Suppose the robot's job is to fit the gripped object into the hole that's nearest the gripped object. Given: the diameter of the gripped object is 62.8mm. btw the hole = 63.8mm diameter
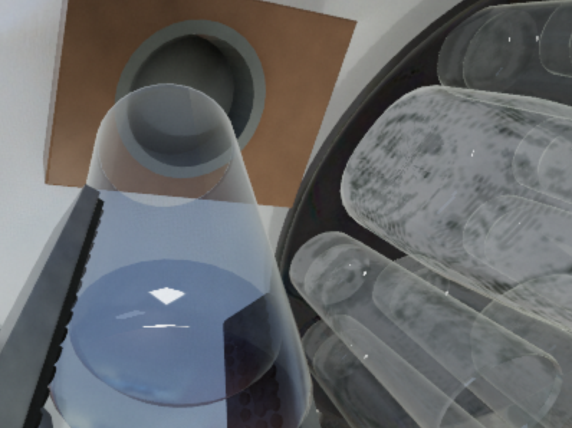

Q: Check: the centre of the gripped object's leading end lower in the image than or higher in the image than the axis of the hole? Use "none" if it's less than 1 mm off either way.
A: Lower
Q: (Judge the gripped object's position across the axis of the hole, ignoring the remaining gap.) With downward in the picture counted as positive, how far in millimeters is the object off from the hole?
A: +18.0 mm
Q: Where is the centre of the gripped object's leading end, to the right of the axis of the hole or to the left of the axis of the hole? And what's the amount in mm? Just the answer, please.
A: Left, 17.7 mm
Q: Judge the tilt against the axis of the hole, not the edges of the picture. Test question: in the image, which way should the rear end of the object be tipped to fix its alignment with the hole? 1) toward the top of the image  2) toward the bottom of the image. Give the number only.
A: 1
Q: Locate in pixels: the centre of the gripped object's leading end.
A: (163, 150)
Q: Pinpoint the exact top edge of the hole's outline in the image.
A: (197, 33)
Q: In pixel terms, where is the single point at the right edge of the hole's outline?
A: (253, 102)
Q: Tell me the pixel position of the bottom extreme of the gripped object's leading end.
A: (160, 207)
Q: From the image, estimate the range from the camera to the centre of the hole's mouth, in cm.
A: 20.3 cm
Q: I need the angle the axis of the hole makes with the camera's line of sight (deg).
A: 24°
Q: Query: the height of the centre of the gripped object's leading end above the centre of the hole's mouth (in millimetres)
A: 14.9 mm
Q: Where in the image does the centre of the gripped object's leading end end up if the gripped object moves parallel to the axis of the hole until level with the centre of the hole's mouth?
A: (154, 141)
